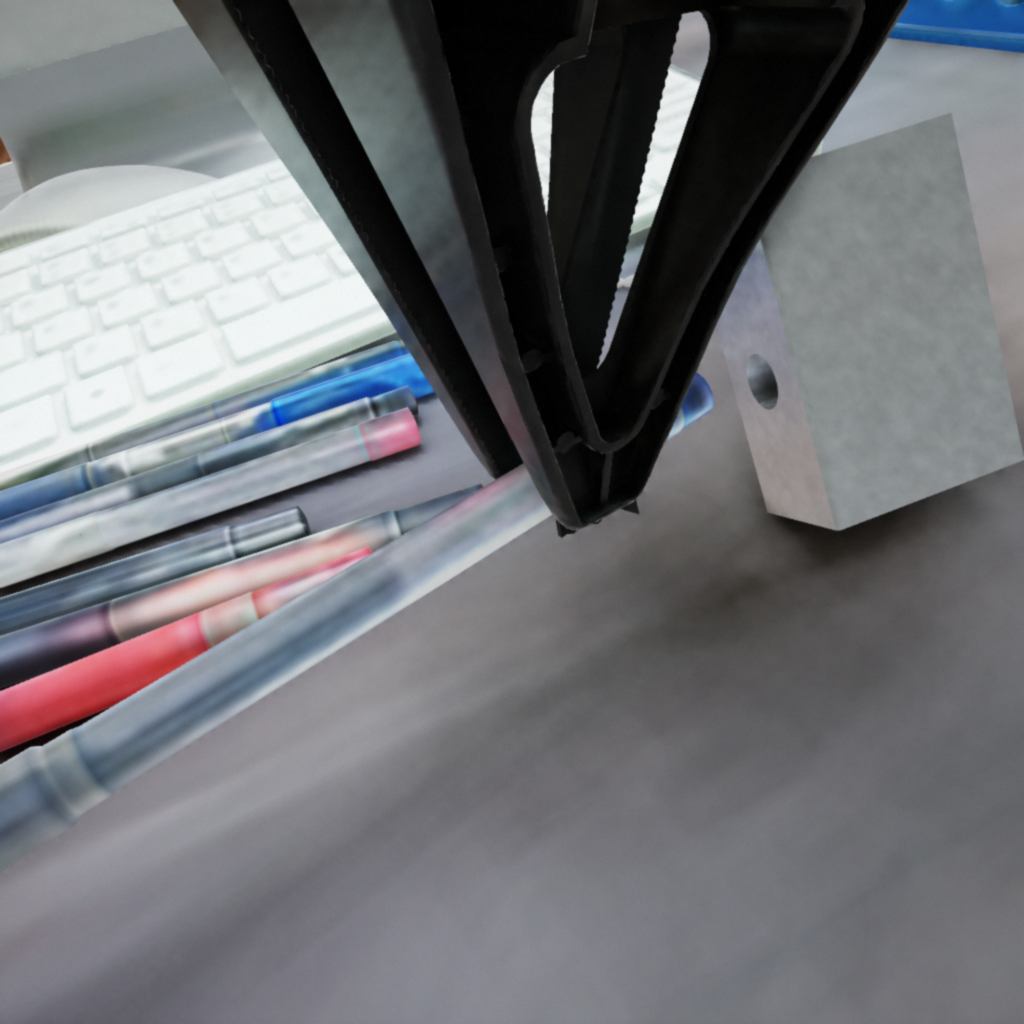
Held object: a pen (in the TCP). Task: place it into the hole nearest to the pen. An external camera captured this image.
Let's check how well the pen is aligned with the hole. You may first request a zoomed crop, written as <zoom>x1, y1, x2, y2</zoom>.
<zoom>650, 290, 810, 450</zoom>
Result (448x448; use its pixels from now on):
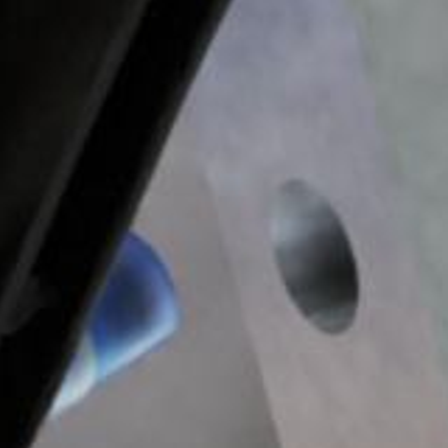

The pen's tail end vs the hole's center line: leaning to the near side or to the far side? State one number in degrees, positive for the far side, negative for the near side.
-15

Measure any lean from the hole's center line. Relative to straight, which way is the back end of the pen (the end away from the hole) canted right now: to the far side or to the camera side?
Camera side

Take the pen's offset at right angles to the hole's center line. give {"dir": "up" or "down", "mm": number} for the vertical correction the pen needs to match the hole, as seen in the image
{"dir": "down", "mm": 2}

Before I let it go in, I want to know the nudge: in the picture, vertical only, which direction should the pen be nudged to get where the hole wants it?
Down

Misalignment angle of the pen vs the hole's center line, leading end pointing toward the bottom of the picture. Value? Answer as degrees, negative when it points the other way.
-10

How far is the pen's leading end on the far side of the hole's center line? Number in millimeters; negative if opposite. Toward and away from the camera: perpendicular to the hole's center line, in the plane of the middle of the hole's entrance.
-2

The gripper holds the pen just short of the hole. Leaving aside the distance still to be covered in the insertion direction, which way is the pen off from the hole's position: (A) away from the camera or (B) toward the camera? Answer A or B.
B

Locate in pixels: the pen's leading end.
(133, 282)

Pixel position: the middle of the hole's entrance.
(313, 257)

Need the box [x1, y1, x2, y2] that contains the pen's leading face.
[84, 221, 184, 343]

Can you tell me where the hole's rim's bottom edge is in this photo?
(338, 335)

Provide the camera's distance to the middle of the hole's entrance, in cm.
13.4 cm

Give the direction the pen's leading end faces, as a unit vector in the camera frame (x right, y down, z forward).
[0.79, -0.49, 0.36]

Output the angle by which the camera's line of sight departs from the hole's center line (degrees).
64

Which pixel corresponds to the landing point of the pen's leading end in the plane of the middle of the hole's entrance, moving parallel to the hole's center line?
(315, 219)

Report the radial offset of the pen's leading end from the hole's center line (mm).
3
